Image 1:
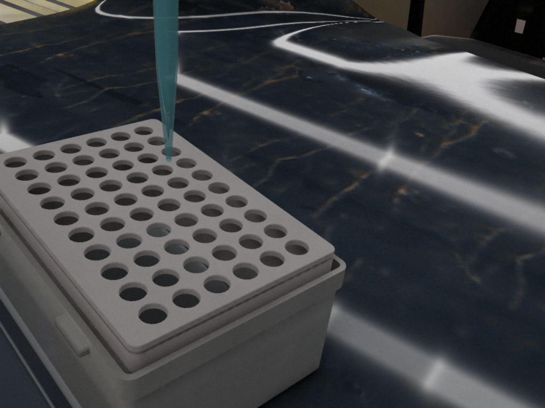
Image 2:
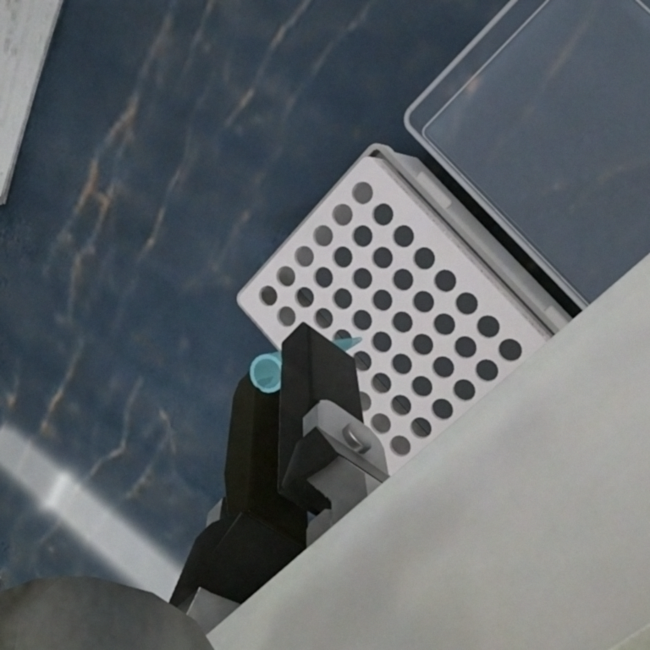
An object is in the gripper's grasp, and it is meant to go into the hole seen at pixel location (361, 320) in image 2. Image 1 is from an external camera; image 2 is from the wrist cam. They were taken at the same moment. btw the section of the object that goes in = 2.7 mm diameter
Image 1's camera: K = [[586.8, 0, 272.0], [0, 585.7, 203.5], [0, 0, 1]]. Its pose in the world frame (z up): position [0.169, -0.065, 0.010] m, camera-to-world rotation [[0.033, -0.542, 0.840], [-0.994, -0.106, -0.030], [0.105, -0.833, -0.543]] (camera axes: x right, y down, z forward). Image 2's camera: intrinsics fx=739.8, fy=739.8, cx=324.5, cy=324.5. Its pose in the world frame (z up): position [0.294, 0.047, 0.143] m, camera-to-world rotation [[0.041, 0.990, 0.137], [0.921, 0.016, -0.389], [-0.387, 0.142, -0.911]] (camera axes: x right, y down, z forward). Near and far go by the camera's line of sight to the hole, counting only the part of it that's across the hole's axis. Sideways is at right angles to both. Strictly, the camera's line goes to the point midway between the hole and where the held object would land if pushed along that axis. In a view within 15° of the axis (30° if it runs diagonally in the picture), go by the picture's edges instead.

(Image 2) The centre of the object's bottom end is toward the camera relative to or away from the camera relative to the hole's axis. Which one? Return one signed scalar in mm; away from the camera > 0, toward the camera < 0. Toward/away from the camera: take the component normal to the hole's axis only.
-5
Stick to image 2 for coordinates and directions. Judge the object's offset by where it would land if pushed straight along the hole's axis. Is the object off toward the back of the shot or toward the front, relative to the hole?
Toward the front
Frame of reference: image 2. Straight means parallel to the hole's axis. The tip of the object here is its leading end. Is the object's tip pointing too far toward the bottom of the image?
Yes
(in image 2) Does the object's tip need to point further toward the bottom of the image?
No
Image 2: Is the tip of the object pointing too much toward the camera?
No
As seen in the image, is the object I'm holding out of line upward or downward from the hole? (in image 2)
downward
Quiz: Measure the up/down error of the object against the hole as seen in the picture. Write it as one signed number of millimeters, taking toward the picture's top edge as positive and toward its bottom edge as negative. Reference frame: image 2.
-6 mm
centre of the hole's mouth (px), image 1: (186, 219)
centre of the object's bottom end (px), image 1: (168, 160)
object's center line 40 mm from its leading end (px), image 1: (166, 38)
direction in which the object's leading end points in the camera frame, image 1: [-0.09, 0.81, 0.58]
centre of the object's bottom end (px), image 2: (360, 339)
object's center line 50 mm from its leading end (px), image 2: (298, 361)
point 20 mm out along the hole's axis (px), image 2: (340, 328)
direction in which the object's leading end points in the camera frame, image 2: [0.37, -0.10, 0.92]
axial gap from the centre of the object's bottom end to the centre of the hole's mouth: 20 mm
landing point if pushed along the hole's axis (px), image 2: (379, 330)
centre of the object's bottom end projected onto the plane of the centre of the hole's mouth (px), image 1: (168, 211)
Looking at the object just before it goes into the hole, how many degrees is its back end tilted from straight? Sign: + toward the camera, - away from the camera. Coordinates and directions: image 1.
+2°
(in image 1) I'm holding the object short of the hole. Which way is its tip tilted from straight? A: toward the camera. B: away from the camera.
B
